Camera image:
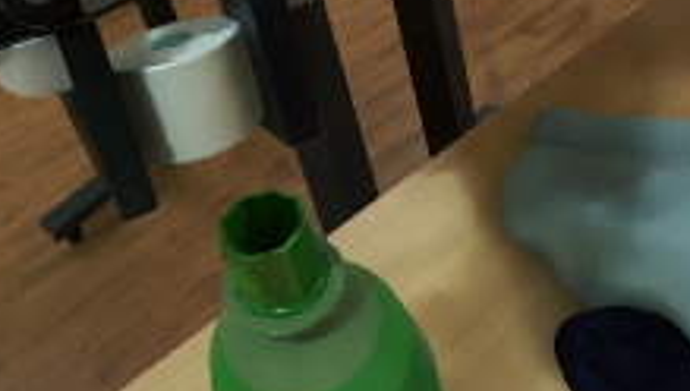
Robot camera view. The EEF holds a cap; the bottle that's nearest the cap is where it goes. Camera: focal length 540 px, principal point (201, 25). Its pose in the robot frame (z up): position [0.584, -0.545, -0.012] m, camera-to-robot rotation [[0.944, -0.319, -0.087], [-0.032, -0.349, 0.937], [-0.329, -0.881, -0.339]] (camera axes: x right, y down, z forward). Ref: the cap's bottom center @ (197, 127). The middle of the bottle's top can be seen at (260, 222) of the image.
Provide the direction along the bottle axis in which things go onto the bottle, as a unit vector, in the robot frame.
[0.00, 0.00, -1.00]
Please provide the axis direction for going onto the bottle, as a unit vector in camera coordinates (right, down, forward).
[0.33, 0.88, 0.34]
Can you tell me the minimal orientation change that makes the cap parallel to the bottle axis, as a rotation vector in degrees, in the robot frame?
[5, -4, 0]
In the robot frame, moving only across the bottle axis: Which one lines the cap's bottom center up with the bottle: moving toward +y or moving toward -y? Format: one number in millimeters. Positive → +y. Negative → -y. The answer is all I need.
8.8
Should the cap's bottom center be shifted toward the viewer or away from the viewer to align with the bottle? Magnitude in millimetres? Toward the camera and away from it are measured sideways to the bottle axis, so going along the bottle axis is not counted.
8.1 mm away
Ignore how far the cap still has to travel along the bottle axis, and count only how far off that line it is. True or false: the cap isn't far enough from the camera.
True
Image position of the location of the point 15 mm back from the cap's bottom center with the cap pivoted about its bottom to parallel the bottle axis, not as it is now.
(173, 68)
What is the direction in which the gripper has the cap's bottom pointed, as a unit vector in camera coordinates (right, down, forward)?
[0.27, 0.93, 0.25]
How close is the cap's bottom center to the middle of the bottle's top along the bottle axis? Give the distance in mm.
36.8 mm
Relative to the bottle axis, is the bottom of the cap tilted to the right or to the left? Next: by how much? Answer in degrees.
4 degrees left
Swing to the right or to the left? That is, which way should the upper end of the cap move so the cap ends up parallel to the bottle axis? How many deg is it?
4 degrees left
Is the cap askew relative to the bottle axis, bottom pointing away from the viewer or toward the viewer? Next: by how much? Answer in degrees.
5 degrees toward
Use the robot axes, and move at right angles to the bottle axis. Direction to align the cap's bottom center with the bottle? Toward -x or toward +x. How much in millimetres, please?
4.4 mm +x
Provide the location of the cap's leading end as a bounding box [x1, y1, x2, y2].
[131, 95, 264, 167]
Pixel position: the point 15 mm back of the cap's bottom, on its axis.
(178, 64)
